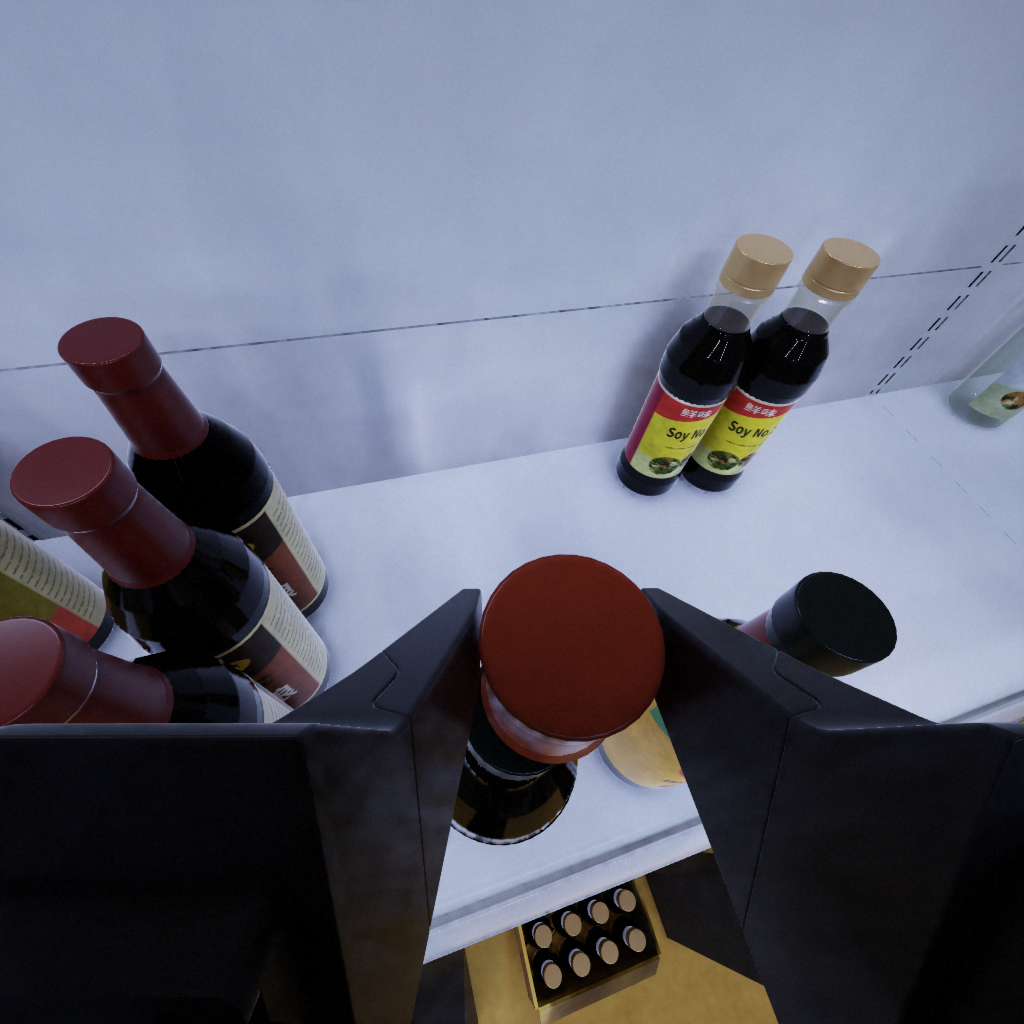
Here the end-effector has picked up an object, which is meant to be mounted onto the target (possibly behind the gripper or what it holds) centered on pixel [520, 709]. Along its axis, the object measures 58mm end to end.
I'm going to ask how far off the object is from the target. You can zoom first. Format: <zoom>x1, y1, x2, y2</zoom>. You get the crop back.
<zoom>370, 490, 740, 860</zoom>
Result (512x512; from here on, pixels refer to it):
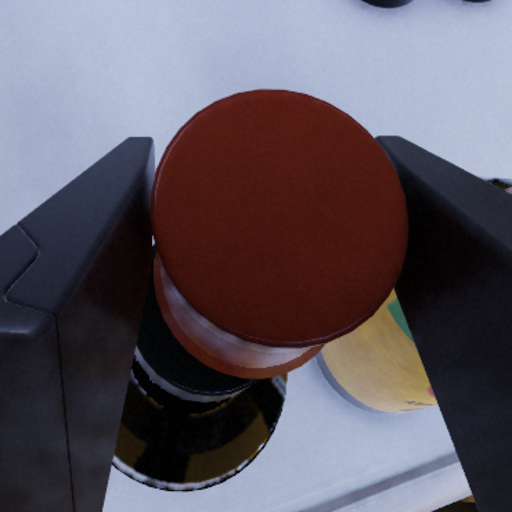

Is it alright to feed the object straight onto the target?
No. Tilt the object's back end 5° right and 5° toward the top of the picture, pivoting on its lower end. Shift the object 7.6 mm left and 5.0 mm toward the bottom of the picture. Then guide it straight on.
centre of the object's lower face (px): [249, 271]
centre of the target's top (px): [208, 303]
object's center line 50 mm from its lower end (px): [273, 212]
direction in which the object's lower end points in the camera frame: [0.00, 0.47, 0.88]
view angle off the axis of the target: 13°

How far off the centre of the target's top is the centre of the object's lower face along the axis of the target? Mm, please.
Unclear from nearly end-on: probably 3 to 18 mm. A look from the side would settle it.
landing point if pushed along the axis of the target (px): [244, 279]
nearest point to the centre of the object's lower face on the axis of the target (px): [212, 296]
